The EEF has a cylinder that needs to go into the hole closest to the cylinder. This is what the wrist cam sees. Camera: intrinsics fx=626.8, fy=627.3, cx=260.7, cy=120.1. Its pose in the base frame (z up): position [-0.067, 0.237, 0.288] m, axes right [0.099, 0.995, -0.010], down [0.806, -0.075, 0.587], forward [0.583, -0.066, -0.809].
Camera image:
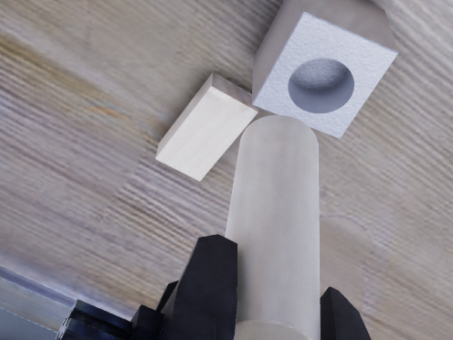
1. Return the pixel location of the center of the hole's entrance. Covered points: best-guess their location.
(321, 86)
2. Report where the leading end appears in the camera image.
(279, 147)
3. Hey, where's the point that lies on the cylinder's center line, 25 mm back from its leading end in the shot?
(275, 190)
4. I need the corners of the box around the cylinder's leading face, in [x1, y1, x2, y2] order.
[240, 114, 318, 177]
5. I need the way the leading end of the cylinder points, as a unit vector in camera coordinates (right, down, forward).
[0.07, -0.57, 0.82]
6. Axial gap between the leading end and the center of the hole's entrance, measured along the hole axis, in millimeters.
57.6 mm
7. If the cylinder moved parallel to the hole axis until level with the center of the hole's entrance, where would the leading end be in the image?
(277, 68)
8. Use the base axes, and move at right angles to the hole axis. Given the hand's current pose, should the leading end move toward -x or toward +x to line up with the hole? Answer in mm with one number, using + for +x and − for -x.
11.7
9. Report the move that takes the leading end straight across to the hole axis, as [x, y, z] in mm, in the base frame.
[11.7, 19.3, 0.0]
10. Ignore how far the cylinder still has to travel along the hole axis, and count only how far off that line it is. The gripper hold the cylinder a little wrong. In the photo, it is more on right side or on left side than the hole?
Left side
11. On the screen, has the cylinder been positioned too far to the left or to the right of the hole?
It has been positioned too far to the left.
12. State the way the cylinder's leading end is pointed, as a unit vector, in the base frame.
[0.03, 0.06, -1.00]
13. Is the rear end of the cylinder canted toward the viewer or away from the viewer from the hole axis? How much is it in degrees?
toward, 1°
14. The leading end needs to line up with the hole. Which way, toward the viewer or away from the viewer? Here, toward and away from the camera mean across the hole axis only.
away
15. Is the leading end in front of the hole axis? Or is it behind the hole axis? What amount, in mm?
in front, 11.7 mm
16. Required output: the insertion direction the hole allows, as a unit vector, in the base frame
[0.00, 0.00, -1.00]
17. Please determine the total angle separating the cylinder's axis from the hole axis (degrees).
4°
